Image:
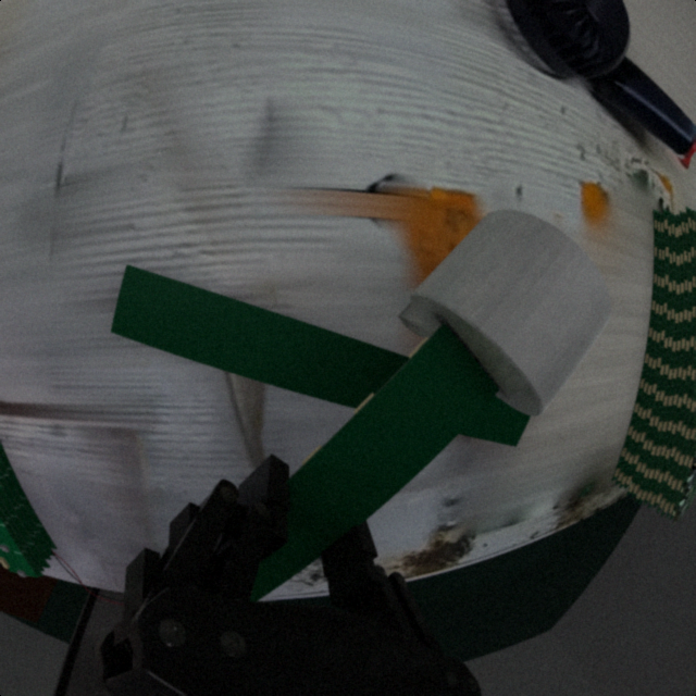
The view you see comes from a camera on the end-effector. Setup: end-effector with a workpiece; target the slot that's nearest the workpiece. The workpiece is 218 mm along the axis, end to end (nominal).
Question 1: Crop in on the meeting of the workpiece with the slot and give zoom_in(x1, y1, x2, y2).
zoom_in(250, 260, 580, 590)
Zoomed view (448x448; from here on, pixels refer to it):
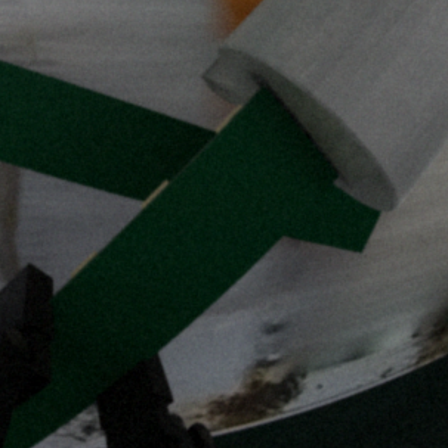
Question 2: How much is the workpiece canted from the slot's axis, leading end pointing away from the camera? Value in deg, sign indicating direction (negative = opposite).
-0.8
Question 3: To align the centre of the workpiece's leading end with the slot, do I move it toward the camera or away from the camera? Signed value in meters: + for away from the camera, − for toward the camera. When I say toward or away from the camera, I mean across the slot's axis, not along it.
0.002
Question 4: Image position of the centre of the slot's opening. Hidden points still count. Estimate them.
(303, 132)
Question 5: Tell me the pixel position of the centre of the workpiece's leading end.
(302, 131)
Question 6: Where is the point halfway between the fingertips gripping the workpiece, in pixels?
(74, 335)
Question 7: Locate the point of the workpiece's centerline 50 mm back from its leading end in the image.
(143, 292)
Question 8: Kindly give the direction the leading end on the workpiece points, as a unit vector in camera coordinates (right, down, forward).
[0.69, -0.72, -0.04]
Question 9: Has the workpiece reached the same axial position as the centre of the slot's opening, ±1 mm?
yes
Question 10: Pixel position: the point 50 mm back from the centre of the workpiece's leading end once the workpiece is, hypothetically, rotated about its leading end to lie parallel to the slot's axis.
(143, 294)
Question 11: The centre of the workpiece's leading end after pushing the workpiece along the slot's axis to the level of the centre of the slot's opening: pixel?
(304, 130)
